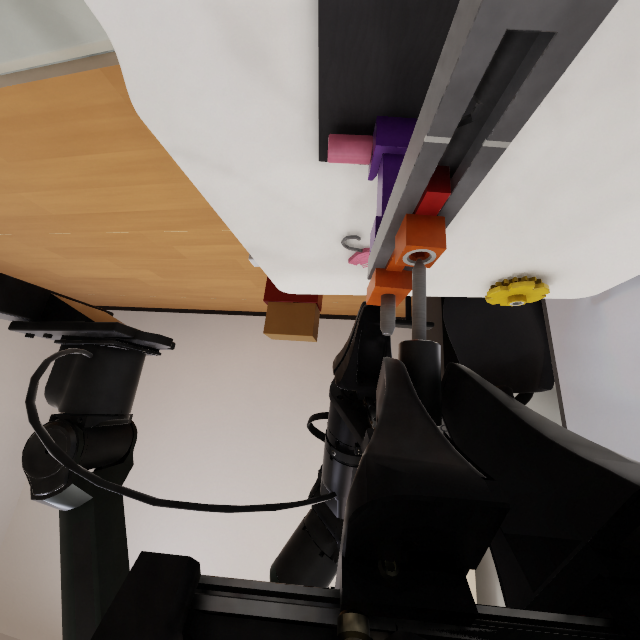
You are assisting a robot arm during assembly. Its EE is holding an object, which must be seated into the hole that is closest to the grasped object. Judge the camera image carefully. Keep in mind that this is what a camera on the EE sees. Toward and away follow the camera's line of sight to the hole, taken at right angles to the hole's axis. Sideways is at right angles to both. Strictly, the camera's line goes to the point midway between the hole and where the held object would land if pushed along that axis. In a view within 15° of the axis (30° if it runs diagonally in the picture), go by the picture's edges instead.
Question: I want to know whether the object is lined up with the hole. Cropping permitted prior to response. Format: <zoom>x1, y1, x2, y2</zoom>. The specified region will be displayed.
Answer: <zoom>370, 230, 470, 330</zoom>
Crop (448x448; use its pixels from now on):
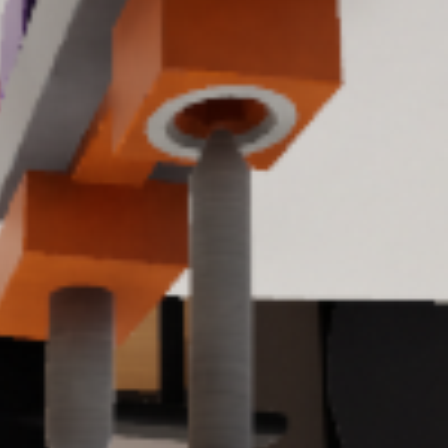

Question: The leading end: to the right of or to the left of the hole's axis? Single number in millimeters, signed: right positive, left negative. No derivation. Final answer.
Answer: 0.1

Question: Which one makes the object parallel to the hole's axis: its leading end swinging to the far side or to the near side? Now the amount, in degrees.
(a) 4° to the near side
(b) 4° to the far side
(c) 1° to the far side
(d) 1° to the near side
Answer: b

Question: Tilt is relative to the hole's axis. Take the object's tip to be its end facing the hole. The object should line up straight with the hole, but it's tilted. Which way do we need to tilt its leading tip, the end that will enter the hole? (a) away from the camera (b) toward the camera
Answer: a
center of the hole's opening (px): (219, 124)
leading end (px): (220, 131)
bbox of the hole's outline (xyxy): [169, 99, 271, 148]
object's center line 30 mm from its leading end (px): (219, 405)

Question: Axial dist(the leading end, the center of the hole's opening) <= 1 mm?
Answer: yes
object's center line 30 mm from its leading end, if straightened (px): (225, 399)
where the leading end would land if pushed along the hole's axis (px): (220, 124)
